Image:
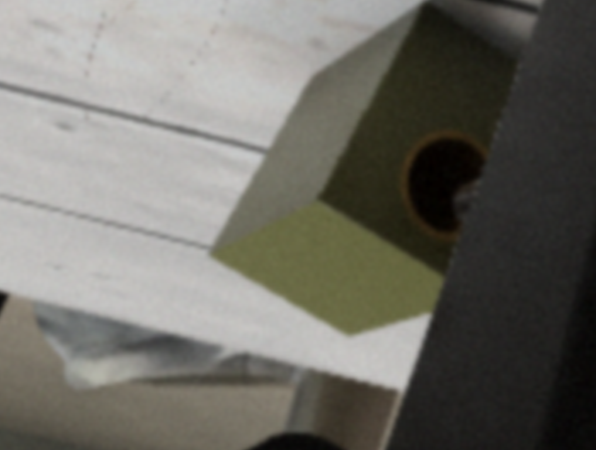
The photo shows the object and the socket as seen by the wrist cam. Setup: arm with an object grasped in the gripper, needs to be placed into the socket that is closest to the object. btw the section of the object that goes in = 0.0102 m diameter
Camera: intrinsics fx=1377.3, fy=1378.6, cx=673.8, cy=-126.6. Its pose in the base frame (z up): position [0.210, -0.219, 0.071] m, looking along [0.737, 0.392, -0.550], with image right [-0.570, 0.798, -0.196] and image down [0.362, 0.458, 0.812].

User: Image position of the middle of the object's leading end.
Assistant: (468, 205)
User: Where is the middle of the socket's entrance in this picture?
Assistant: (451, 185)
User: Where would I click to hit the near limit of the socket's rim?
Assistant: (411, 201)
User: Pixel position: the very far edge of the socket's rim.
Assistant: (490, 169)
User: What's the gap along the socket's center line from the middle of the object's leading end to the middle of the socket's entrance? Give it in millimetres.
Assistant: 5 mm
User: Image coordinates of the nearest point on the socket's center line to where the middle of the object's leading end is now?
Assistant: (465, 178)
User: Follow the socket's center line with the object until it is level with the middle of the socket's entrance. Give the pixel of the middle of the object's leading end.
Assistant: (453, 211)
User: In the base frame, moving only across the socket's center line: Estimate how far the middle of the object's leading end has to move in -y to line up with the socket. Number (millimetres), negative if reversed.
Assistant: 2
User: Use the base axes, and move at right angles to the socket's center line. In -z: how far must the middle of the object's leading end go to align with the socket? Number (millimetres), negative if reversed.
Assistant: 3
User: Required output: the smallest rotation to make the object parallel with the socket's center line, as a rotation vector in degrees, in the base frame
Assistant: [0, 1, 3]
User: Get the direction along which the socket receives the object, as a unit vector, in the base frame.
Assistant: [1.00, 0.00, 0.00]
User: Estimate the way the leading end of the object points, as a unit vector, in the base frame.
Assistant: [1.00, -0.06, 0.01]
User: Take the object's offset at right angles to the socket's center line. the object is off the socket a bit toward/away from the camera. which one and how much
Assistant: toward, 1 mm
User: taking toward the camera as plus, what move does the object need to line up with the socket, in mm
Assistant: -1 mm
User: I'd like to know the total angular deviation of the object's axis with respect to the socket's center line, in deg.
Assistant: 4 degrees
